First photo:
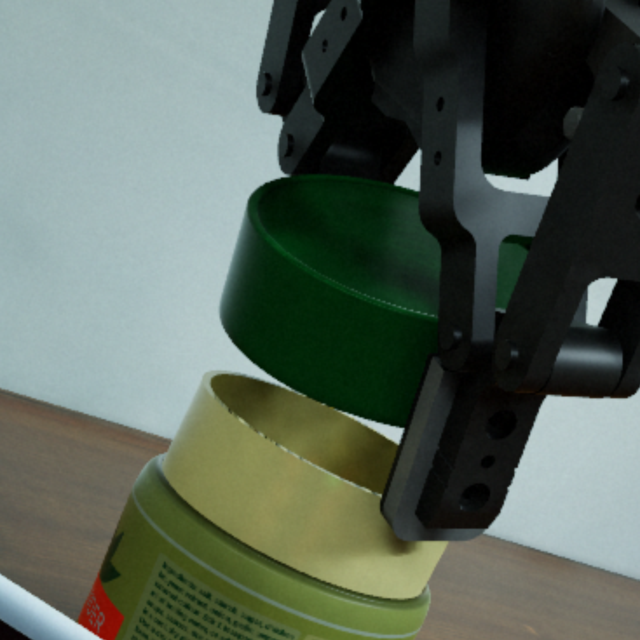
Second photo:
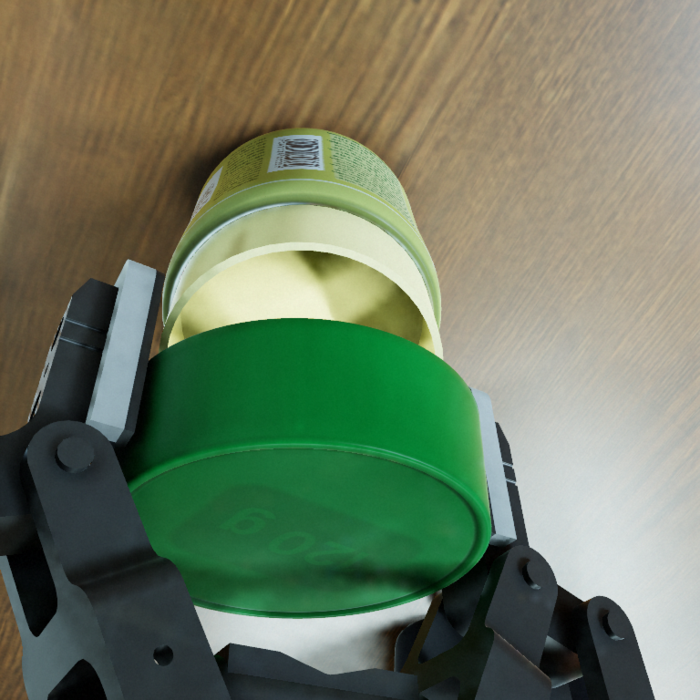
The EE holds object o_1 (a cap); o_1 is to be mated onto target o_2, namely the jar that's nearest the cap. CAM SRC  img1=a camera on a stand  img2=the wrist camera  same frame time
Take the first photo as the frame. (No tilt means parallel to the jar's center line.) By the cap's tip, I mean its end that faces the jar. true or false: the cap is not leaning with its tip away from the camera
false

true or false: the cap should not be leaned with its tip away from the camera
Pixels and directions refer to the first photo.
true

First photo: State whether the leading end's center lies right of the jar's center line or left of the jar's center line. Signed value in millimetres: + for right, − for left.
-0.3

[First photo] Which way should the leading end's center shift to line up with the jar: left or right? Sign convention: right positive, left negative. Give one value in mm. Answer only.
0.3

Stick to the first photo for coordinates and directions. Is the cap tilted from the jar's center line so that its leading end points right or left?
Right

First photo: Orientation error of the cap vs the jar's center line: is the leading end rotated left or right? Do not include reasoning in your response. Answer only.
Right
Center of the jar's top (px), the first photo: (337, 440)
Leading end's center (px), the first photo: (382, 346)
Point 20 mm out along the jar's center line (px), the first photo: (379, 356)
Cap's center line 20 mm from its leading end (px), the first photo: (409, 258)
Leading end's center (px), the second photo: (300, 438)
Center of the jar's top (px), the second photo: (302, 373)
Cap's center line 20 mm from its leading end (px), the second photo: (298, 534)
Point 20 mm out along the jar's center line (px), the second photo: (301, 429)
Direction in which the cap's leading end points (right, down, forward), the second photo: [-0.02, -0.76, 0.64]
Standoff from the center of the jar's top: 22.1 mm
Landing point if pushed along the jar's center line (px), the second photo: (301, 374)
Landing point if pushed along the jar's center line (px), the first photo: (335, 440)

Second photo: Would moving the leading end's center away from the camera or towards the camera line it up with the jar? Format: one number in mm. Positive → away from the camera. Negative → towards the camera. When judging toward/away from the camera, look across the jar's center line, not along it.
-0.4
